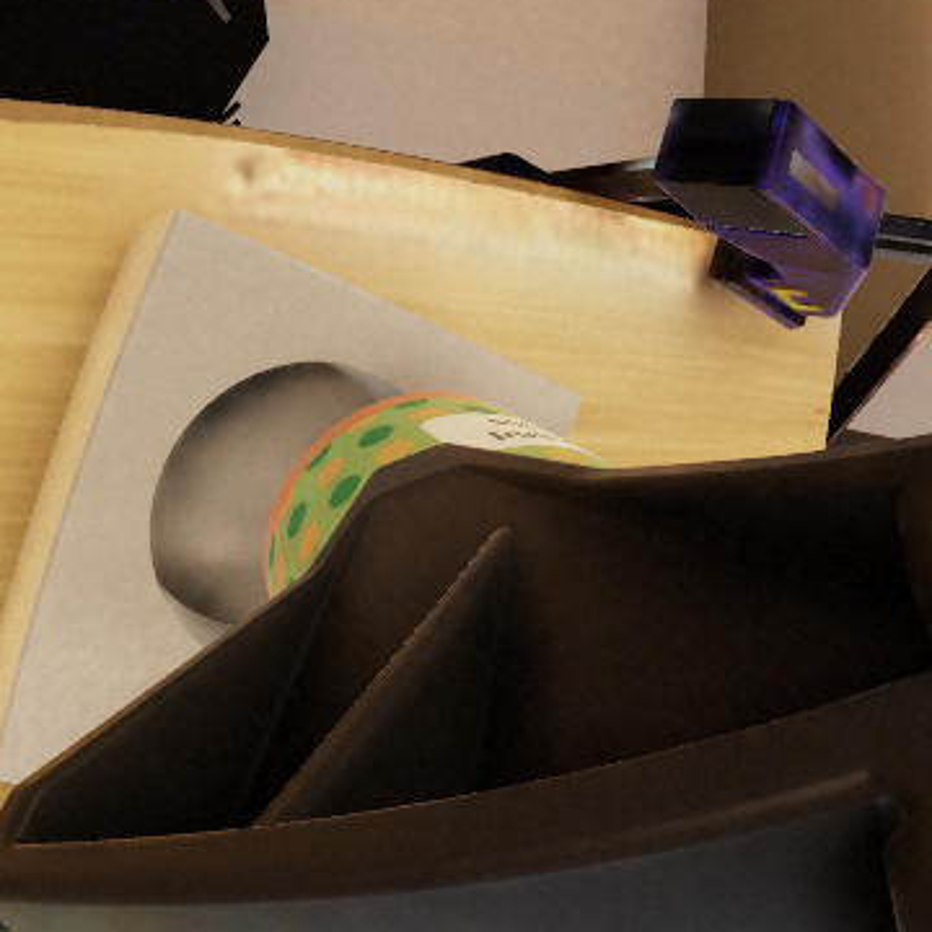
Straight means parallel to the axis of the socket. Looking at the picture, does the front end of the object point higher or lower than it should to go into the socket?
higher
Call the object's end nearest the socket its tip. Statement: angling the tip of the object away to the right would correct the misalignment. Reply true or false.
false
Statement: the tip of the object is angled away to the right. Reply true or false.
true
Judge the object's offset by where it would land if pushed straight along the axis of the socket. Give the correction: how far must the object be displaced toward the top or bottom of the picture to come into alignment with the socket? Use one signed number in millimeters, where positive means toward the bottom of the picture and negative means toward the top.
-3.3 mm
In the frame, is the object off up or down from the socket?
down
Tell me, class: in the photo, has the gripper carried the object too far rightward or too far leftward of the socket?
It has carried it too far rightward.
